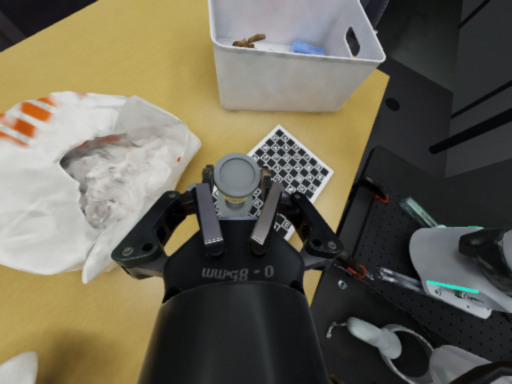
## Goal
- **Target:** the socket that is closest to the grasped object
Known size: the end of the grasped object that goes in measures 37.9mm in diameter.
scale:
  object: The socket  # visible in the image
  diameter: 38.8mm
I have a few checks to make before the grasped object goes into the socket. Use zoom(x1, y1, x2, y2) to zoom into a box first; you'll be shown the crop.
zoom(200, 140, 300, 240)
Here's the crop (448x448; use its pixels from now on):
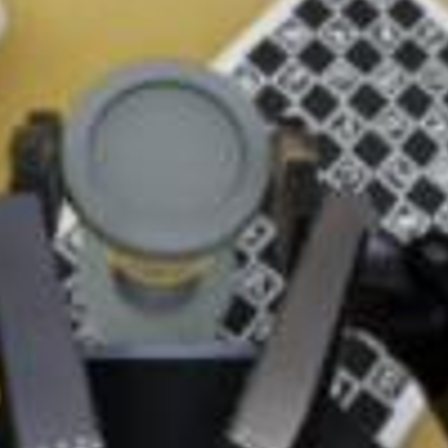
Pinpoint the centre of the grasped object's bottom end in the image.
(161,226)
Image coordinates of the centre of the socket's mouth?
(157,270)
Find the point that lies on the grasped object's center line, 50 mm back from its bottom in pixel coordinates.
(167,161)
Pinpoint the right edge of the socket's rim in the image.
(201,272)
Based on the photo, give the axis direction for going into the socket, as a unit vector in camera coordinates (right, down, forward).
[-0.16, 0.30, 0.94]
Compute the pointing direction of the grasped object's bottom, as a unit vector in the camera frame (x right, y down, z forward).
[-0.14, 0.30, 0.94]
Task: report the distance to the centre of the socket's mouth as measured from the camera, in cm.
32.6 cm
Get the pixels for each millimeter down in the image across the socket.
2.2
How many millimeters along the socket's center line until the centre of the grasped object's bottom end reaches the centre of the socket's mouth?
Hard to tell from nearly end-on: probably 95 to 129 mm. A side view would settle it.
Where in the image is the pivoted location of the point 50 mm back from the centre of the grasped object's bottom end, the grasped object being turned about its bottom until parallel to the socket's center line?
(171,161)
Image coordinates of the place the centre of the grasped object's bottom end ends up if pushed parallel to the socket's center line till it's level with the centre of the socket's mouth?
(149,299)
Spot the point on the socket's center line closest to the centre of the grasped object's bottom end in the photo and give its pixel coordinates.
(172,185)
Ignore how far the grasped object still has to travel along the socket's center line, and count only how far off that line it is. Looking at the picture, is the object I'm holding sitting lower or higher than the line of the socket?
lower
